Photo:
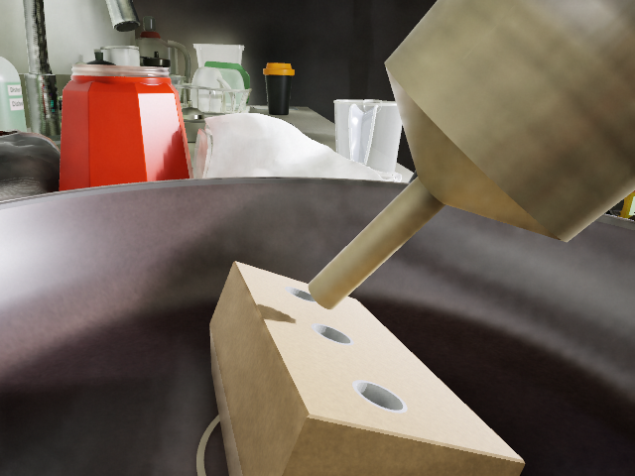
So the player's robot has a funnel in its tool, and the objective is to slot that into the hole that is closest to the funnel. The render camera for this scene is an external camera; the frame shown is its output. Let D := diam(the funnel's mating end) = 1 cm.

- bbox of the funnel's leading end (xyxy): [308, 281, 335, 309]
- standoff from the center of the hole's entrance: 8.9 mm
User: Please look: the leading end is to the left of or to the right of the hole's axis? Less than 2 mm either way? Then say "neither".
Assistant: left
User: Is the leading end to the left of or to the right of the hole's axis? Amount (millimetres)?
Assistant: left, 6.9 mm
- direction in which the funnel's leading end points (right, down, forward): [-0.64, 0.66, 0.39]
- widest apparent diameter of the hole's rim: 39 px
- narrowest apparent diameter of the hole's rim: 11 px
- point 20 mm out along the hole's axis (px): (359, 269)
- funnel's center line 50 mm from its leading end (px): (454, 168)
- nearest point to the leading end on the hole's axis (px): (344, 305)
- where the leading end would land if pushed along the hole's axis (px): (310, 323)
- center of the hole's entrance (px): (332, 334)
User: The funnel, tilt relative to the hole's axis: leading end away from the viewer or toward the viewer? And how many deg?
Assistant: away, 16 degrees
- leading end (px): (321, 295)
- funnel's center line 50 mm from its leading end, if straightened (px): (390, 127)
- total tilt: 27 degrees
